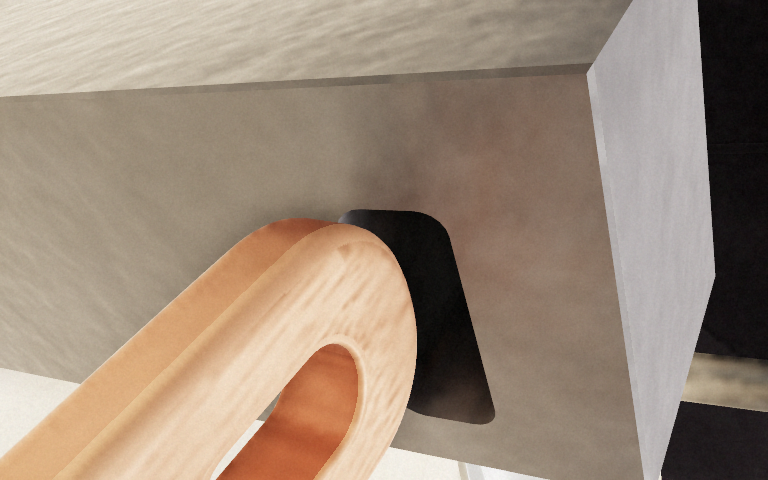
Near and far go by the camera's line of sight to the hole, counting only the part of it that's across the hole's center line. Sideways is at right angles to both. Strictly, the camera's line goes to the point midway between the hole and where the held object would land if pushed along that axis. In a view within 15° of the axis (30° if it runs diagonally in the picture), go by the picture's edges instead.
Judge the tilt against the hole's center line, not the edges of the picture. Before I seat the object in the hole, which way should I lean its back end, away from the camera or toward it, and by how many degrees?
Toward the camera, by 4 degrees.
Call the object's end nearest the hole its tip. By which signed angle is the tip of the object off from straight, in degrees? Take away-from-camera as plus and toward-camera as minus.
-4°
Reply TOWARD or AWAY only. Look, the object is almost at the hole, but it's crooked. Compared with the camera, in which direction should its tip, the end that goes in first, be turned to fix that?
AWAY
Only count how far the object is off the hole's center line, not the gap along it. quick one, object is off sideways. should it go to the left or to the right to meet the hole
to the right
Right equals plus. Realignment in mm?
5.6 mm
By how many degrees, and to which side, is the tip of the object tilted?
4° to the right
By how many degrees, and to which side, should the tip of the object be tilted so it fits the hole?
4° to the left
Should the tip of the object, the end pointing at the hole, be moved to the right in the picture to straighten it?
No
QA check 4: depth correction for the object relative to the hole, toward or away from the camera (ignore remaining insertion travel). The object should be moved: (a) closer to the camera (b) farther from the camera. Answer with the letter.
b
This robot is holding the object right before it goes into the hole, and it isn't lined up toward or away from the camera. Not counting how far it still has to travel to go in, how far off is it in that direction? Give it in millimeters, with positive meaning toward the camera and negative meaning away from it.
+4.6 mm
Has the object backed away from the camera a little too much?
No
